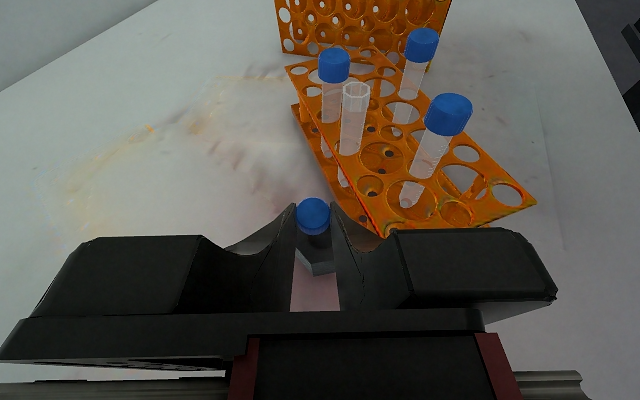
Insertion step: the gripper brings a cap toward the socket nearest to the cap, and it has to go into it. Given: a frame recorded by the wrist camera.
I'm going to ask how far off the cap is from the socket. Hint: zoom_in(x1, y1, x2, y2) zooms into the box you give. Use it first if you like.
zoom_in(270, 180, 370, 280)
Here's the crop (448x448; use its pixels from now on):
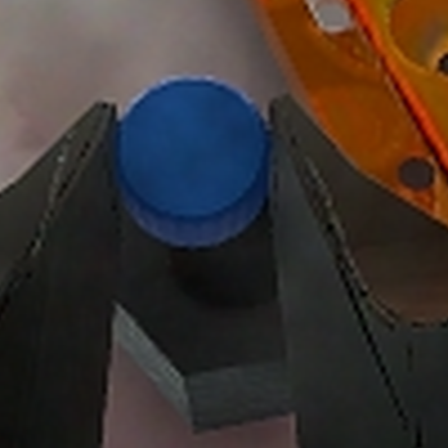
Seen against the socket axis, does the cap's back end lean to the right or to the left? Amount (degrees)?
0°
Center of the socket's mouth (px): [233, 245]
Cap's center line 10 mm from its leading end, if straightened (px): [189, 135]
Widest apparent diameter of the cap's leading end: 152 px
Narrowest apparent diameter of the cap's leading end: 146 px
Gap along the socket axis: 25.2 mm
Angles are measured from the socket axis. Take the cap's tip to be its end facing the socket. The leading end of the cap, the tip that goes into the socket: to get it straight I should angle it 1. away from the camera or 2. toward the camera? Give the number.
2
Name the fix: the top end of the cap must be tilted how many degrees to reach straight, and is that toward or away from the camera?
13 degrees away from the camera
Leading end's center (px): [194, 172]
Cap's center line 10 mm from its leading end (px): [191, 151]
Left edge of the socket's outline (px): [164, 252]
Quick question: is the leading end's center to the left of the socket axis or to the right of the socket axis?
Left
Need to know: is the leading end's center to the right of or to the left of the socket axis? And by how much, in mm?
4.6 mm left
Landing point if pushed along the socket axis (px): [205, 248]
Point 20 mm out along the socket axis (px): [228, 186]
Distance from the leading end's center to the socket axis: 4.6 mm
